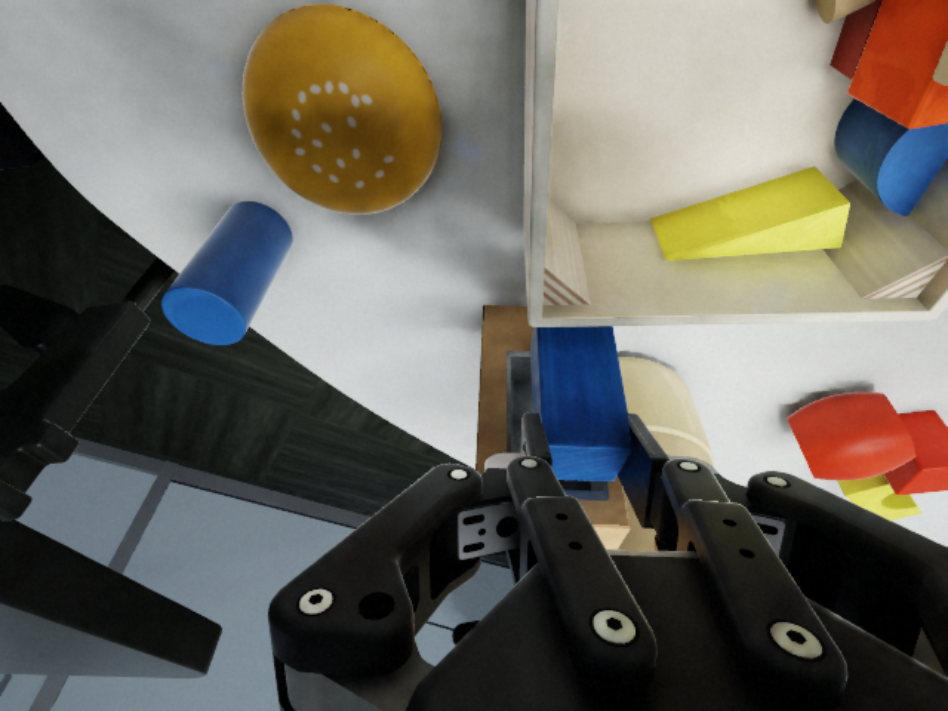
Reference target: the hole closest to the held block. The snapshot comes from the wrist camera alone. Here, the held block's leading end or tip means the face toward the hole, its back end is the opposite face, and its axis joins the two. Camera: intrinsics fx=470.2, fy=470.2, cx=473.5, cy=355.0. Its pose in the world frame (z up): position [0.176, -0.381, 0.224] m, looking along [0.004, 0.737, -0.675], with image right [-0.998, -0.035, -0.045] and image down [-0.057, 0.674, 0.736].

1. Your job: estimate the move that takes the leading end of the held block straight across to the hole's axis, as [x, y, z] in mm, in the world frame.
[6.1, 0.1, 0.8]
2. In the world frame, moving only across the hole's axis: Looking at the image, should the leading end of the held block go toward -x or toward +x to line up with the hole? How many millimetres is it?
+x, 6 mm
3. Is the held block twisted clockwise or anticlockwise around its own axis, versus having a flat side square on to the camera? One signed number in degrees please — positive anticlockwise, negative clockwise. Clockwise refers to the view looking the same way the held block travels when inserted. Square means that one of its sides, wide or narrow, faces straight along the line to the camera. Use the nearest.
19
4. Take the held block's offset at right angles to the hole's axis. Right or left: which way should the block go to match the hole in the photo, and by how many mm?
Left, 6 mm
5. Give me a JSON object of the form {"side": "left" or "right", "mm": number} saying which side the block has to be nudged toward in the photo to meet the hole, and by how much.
{"side": "left", "mm": 6}
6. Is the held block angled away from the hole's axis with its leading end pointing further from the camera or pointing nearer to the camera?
Further
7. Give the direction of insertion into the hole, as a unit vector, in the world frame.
[-0.02, 1.00, 0.00]
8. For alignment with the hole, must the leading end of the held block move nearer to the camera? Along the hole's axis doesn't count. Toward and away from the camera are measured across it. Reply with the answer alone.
Yes
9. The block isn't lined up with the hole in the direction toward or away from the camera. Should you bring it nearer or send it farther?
Nearer
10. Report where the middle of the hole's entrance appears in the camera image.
(551, 416)
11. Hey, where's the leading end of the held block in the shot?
(568, 409)
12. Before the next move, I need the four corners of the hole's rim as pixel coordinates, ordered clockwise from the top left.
(510, 356), (583, 359), (603, 491), (511, 487)
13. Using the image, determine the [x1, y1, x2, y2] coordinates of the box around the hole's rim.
[510, 356, 603, 491]
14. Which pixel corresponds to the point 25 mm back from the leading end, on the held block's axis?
(578, 374)
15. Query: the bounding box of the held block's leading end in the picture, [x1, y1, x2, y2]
[529, 348, 614, 482]
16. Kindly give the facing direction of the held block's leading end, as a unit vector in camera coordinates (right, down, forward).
[0.02, 0.58, 0.81]
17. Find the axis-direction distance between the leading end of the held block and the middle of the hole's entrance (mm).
4 mm
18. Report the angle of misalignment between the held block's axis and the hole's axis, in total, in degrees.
7°
